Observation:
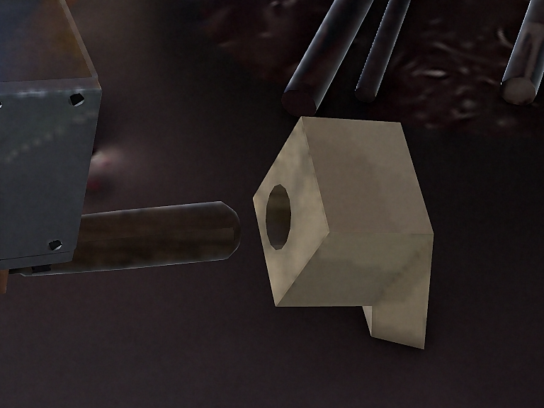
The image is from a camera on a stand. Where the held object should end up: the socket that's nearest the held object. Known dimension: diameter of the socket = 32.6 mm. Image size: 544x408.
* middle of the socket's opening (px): (278,217)
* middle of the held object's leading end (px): (232,229)
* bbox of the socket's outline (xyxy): [265, 184, 291, 249]
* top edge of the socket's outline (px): (278,183)
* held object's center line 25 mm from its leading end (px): (185,233)
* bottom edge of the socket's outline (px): (277,250)
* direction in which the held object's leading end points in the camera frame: [0.90, -0.08, 0.43]
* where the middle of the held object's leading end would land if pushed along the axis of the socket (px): (269,230)
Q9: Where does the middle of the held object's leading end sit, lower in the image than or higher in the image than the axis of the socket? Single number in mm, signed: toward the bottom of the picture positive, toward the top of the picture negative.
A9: 6.5
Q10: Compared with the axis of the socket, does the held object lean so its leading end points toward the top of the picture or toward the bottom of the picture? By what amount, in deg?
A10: up, 6°
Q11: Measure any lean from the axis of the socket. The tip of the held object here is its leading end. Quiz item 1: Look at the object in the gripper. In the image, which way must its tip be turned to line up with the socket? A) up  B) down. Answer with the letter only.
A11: B
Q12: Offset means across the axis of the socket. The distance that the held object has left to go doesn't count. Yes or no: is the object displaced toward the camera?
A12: No
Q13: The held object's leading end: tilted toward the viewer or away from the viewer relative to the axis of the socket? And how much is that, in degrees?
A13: away, 3°
